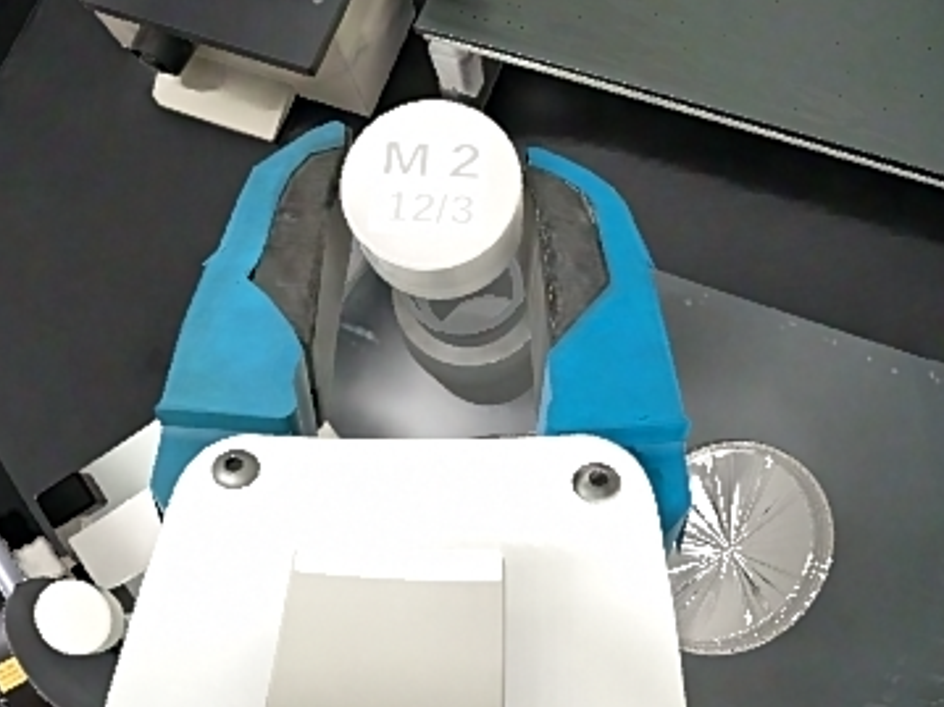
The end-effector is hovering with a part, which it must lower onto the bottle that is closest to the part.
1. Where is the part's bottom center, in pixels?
(440, 217)
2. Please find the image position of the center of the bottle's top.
(462, 267)
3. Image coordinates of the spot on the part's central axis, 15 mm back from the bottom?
(434, 198)
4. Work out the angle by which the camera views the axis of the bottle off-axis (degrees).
14
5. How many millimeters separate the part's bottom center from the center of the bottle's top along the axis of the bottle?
Hard to tell when looking along the axis: about 2 to 24 mm. A side view would settle it.
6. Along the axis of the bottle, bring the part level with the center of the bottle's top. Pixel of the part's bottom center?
(444, 228)
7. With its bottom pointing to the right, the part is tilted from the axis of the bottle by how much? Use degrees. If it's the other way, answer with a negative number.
-1
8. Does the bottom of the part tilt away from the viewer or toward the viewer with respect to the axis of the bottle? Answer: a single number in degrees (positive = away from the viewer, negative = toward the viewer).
0
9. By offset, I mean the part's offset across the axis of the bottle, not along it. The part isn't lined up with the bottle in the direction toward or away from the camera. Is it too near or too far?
Too far
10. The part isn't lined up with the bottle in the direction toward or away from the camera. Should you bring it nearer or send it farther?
Nearer
